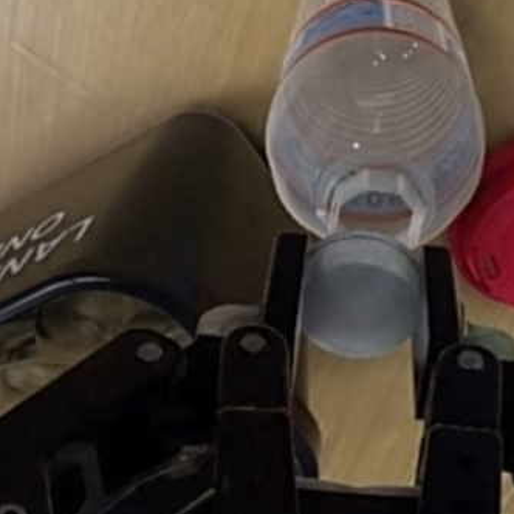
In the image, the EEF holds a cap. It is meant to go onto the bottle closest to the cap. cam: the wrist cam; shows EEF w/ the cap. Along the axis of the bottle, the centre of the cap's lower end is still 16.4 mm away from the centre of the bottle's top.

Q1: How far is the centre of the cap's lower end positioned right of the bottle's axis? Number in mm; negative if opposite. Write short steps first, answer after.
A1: Leading end at (360, 281), bottle at (375, 225)
Gap along the axis ≈ 16.4 mm
Pushed straight on, it lands at (361, 244)
Its miss has a component of 14.4 px left
Scale that way ≈ 4.08 px/mm
Offset = 14.4 / 4.08 = 3.5 mm
So: -3.5
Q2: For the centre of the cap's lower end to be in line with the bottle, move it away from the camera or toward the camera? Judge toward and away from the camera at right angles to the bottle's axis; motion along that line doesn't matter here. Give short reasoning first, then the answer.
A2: Leading end at (360, 281), bottle at (375, 225)
Gap along the axis ≈ 16.4 mm
Pushed straight on, it lands at (361, 244)
Its miss has a component of 18.7 px away from the camera
Scale that way ≈ 3.42 px/mm
Offset = 18.7 / 3.42 = 5.5 mm
So: Toward
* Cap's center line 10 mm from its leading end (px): (358, 306)
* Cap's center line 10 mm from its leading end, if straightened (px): (359, 306)
